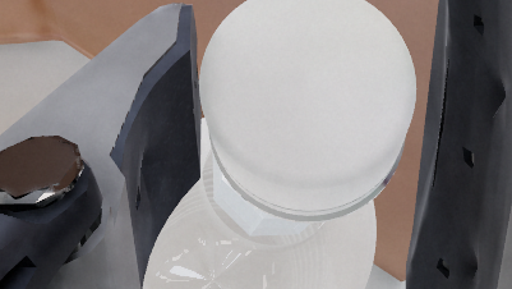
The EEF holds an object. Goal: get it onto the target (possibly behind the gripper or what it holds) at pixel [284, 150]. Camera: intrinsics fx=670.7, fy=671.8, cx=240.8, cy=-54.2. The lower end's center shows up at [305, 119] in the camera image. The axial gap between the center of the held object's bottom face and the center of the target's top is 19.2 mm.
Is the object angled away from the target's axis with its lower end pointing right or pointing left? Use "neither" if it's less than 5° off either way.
right

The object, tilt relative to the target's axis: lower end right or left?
right

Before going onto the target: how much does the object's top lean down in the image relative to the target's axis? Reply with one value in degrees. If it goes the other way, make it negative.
0
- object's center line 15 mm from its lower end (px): [305, 87]
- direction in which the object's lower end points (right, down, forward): [0.09, 0.54, 0.84]
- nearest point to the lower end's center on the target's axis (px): [304, 119]
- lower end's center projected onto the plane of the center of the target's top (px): [285, 151]
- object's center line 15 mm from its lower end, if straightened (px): [325, 87]
